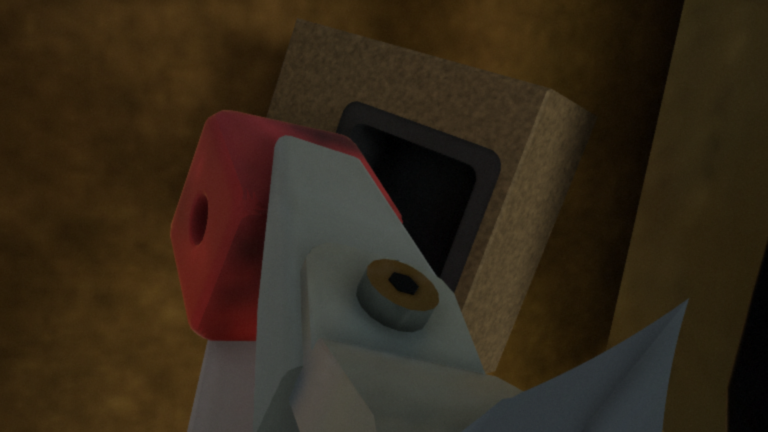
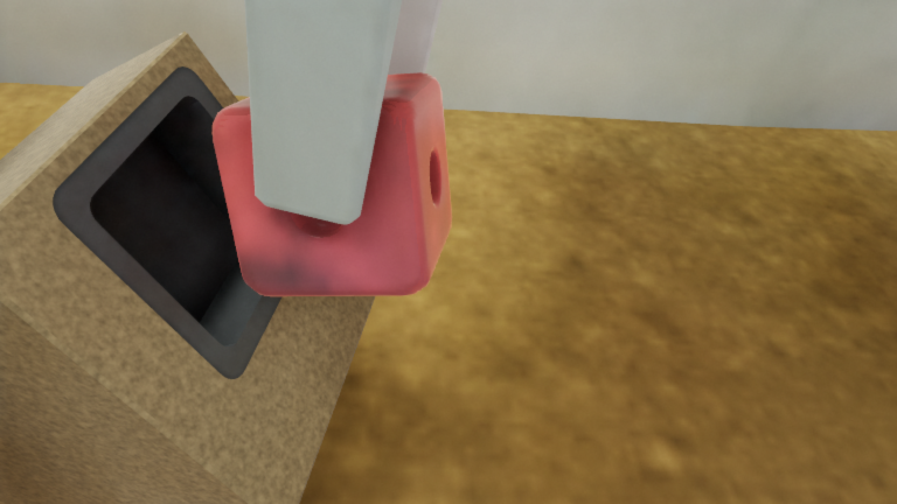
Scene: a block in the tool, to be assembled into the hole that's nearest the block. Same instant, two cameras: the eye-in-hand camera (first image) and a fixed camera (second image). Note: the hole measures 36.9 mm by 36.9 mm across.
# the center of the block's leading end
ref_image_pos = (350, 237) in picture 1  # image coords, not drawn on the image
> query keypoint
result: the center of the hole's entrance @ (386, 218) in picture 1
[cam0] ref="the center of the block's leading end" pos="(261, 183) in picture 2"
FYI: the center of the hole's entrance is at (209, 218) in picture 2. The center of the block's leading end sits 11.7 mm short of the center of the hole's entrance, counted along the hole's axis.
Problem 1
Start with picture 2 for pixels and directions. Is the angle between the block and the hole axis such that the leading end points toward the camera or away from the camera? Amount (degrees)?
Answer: toward, 13 degrees

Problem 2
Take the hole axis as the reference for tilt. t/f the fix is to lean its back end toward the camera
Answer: true
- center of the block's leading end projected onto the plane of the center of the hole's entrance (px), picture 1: (382, 239)

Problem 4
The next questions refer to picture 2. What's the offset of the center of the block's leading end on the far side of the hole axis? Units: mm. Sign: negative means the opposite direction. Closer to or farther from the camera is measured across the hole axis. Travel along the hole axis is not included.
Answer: 3.7

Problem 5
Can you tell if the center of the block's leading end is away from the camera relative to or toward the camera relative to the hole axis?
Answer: away
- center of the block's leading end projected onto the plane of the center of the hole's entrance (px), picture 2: (216, 199)

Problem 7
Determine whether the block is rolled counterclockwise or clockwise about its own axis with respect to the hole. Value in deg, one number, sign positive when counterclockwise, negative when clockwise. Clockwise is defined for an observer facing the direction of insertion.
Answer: -19

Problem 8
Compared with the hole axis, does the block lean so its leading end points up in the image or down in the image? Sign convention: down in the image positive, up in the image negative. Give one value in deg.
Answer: -16

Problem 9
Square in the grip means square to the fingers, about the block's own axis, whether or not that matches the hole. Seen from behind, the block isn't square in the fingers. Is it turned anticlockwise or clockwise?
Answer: clockwise

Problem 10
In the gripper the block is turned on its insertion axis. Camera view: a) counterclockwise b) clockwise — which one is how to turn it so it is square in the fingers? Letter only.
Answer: a
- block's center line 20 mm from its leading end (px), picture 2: (364, 179)
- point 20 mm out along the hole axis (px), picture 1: (328, 212)
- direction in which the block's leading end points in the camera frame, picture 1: [0.83, 0.12, 0.54]
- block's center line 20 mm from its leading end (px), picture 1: (264, 227)
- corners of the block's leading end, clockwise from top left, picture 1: (355, 135), (414, 225), (346, 345), (303, 246)
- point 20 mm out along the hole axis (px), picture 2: (290, 190)
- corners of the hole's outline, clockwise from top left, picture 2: (190, 89), (298, 226), (230, 354), (81, 207)
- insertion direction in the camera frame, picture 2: [-0.87, 0.23, 0.44]
